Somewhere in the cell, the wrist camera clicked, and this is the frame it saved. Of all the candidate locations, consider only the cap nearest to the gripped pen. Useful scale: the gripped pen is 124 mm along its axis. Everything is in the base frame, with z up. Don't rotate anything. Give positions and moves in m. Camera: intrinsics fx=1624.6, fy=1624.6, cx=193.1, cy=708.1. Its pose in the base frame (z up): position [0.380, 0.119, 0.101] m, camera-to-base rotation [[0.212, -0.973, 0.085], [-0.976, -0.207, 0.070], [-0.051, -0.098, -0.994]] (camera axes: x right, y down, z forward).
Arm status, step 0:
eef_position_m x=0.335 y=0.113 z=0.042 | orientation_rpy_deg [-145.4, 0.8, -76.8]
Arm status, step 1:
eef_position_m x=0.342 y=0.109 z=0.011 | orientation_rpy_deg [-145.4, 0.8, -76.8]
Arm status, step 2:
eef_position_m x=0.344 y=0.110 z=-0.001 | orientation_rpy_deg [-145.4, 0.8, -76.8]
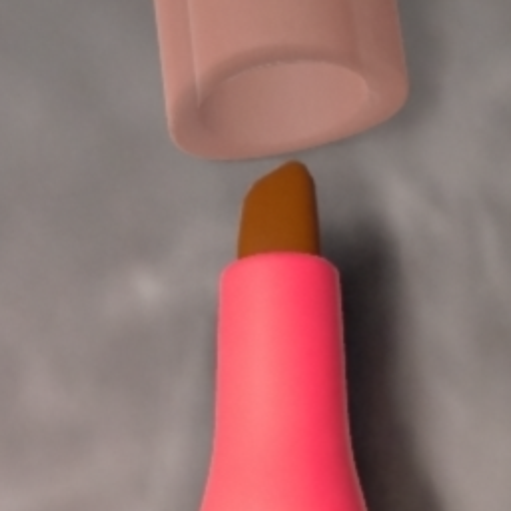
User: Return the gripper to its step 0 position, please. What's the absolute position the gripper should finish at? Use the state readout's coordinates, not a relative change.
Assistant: x=0.335 y=0.113 z=0.042

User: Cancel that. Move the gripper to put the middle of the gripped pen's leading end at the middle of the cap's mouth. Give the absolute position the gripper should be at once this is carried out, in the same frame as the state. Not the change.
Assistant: x=0.348 y=0.111 z=-0.003
